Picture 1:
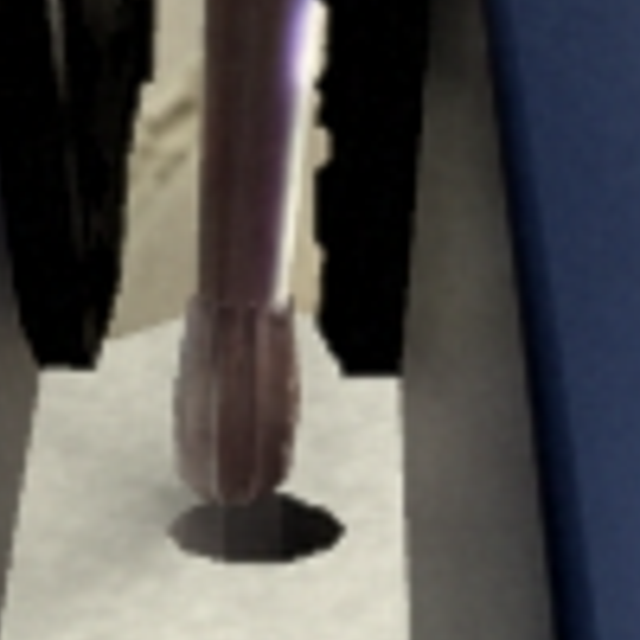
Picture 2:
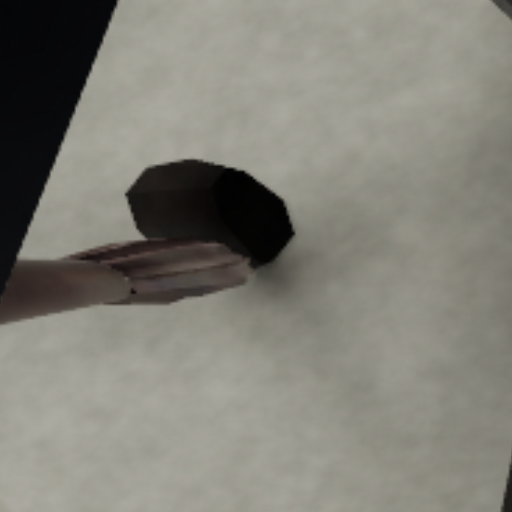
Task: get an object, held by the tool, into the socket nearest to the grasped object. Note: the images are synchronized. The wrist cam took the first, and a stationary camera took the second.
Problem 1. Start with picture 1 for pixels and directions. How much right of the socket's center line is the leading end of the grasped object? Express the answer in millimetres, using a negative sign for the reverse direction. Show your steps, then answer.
Leading end at (233, 496), socket at (256, 527)
Gap along the axis ≈ 1.0 mm
Pushed straight in, it lands at (233, 506)
Its miss has a component of 23.1 px left
Scale that way ≈ 14.98 px/mm
Offset = 23.1 / 14.98 = 1.5 mm
=> -1.5

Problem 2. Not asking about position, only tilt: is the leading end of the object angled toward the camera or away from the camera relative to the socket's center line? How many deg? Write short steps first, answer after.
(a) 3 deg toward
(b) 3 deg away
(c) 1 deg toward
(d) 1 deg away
If it were straight, the object would be seen about 46° from end-on
It's seen about 49° from end-on
Its rear end leans 49 - 46 = 3° away from the camera, so its leading end points toward the camera
=> a

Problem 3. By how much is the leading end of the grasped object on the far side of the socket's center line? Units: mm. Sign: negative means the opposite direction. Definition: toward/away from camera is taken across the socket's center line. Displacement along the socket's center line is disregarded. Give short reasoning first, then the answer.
Picture 1: leading end at (233, 496), socket at (256, 527)
Picture 2: leading end at (216, 259), socket at (208, 220)
Let g be the gap along the axis, d the offset away from picture 1's camera, and s the offset to the right in picture 1
s ≈ -1.5 mm
In picture 1 it looks 2.2 mm out along the axis: 0.7 g + 0.71 d + 0.01 s = 2.2
In picture 2 it looks 2.5 mm across the axis (down is positive): 0.95 d - 0.32 s = 2.5
Solving: g = 1.0 mm, d = 2.1 mm
=> 2.1
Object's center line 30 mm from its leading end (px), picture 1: (236, 114)
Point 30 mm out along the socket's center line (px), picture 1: (261, 162)
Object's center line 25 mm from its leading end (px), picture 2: (38, 298)
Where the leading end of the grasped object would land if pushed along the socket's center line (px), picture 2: (222, 258)
